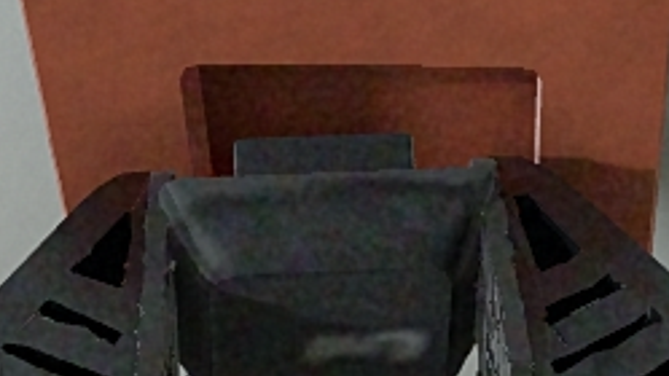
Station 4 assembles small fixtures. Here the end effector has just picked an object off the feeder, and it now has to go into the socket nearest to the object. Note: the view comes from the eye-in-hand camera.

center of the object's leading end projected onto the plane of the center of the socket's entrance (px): (323, 167)

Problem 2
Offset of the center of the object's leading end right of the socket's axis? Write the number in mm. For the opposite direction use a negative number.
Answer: -2.4

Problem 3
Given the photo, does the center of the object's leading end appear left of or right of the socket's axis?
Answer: left
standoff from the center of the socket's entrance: 1.4 mm

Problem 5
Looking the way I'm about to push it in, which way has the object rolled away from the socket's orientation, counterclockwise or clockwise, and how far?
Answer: Clockwise, 3°.
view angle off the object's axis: 55°
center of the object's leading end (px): (322, 188)

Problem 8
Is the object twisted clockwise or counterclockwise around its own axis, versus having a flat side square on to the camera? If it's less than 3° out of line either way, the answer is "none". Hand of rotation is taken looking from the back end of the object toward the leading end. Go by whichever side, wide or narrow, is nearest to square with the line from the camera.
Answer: none
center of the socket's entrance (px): (364, 170)
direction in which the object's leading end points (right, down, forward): [-0.09, -0.72, 0.68]

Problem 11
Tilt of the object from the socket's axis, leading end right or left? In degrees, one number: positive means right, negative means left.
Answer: -5

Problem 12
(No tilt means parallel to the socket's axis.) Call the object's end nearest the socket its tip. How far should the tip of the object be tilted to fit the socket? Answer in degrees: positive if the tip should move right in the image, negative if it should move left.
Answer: +5°
